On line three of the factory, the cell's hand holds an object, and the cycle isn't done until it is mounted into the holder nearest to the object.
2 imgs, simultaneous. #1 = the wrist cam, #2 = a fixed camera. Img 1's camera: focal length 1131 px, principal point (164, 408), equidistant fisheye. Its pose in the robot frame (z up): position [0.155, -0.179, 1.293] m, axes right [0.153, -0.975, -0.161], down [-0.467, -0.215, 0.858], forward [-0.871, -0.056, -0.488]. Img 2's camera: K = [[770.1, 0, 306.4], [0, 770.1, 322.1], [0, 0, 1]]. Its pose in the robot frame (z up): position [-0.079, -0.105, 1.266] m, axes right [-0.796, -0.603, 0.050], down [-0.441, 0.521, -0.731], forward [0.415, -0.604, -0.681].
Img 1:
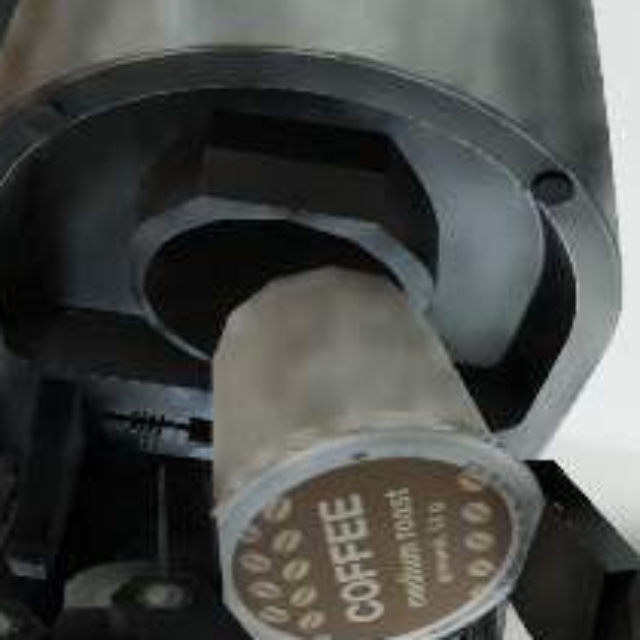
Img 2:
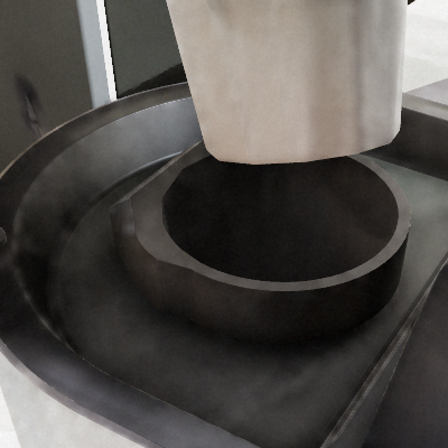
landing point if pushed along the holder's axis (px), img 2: (301, 184)
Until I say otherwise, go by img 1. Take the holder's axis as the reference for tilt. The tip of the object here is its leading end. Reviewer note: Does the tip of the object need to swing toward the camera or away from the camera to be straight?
The tip needs to swing 16° toward the camera.
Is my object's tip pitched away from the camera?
Yes.
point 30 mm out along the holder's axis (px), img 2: (285, 57)
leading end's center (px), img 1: (321, 352)
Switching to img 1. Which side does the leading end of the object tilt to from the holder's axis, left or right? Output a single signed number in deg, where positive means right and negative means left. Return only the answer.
-14
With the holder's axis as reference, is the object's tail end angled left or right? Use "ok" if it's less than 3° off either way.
right
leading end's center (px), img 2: (303, 144)
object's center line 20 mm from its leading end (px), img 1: (344, 436)
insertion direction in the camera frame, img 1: [0.16, -0.86, 0.49]
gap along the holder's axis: 9.2 mm
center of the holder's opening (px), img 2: (280, 206)
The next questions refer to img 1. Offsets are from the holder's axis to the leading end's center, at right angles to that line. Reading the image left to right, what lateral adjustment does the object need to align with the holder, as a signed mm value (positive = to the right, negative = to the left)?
-8.9 mm
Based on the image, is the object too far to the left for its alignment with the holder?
No
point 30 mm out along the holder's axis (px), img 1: (254, 454)
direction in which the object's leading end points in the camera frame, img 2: [0.09, 0.91, 0.39]
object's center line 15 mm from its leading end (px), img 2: (295, 63)
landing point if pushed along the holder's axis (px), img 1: (326, 307)
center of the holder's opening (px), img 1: (275, 301)
